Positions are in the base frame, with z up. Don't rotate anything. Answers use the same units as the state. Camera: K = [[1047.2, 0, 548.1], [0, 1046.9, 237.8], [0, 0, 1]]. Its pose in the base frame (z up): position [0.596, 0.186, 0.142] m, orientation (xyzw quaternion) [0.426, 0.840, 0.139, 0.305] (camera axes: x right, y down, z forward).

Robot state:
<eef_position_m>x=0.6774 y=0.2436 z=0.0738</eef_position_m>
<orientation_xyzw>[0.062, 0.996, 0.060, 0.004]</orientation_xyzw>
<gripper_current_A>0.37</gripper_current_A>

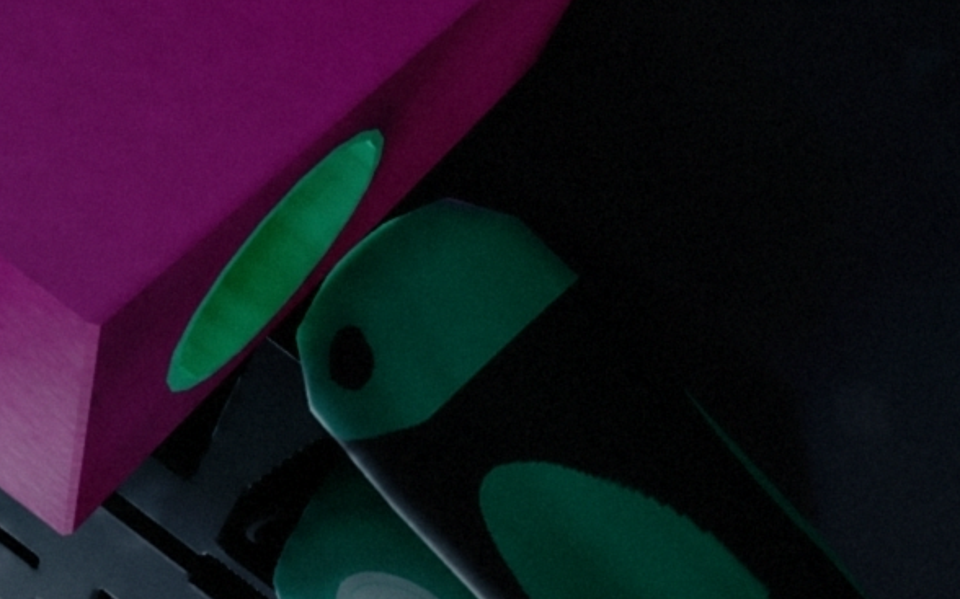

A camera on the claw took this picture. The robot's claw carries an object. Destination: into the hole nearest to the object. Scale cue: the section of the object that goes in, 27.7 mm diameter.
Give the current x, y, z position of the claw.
x=0.6774 y=0.2436 z=0.0738
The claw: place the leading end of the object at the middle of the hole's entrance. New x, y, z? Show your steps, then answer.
Now at x=0.6774 y=0.2436 z=0.0738
Move by x=0.0050 y=-0.0060 z=0.0024
x: 0.6774 + 0.0050 = 0.6824
y: 0.2436 - 0.0060 = 0.2376
z: 0.0738 + 0.0024 = 0.0762
Answer: x=0.6824 y=0.2376 z=0.0762
